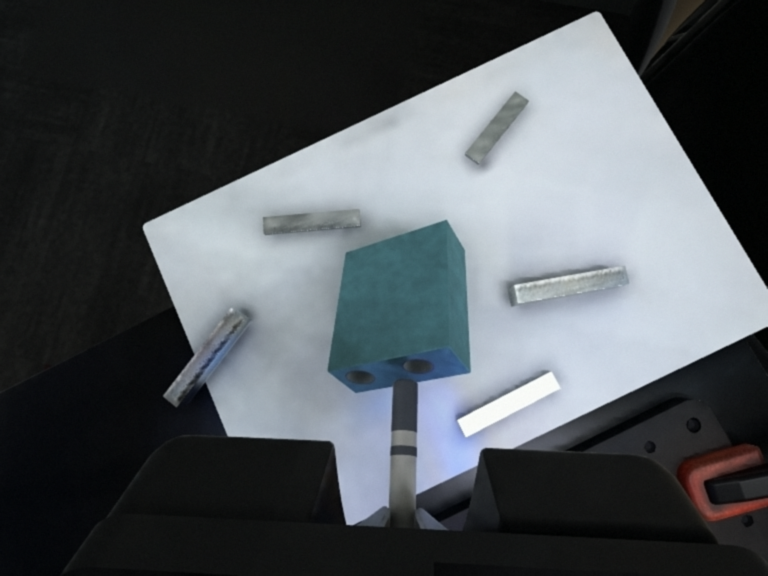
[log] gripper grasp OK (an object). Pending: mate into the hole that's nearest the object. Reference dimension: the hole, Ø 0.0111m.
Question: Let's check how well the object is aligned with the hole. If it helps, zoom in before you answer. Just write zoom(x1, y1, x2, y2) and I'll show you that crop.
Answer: zoom(330, 340, 480, 490)
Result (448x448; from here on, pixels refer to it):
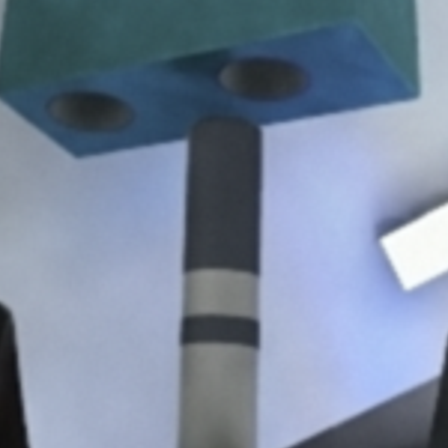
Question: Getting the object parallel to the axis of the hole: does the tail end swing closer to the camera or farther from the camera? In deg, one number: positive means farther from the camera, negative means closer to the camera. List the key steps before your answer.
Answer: If it were straight, the object would be seen about 64° from end-on
It's seen about 74° from end-on
Its tail end leans 74 - 64 = 10° farther from the camera, so its leading end points closer to the camera
=> -10
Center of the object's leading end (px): x=225, y=125
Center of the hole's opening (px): x=263, y=79
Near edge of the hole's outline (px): x=264, y=58
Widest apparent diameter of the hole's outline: 89 px
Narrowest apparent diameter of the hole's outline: 42 px
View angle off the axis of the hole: 62°
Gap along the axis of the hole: 6.6 mm
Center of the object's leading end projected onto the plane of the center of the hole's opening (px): x=227, y=77
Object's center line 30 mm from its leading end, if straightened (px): x=214, y=375
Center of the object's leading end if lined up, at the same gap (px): x=262, y=127
